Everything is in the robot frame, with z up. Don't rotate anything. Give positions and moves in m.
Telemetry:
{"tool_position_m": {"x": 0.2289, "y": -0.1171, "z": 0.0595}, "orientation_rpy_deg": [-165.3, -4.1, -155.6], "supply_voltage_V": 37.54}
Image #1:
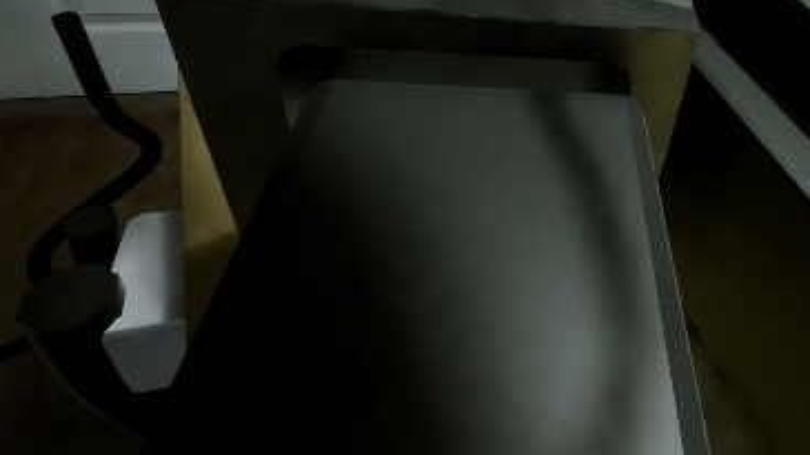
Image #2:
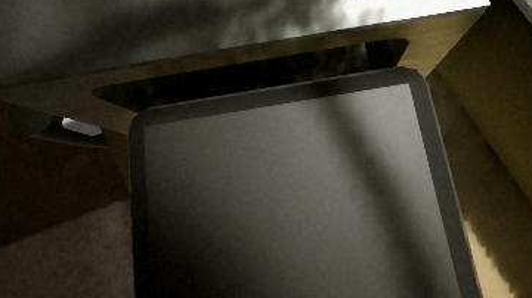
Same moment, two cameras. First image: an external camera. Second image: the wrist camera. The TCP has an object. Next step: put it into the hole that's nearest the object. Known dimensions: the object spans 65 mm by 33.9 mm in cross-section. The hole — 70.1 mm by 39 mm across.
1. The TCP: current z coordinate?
0.0595 m
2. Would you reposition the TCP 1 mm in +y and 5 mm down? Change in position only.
{"x": 0.0000, "y": 0.0010, "z": -0.0050}
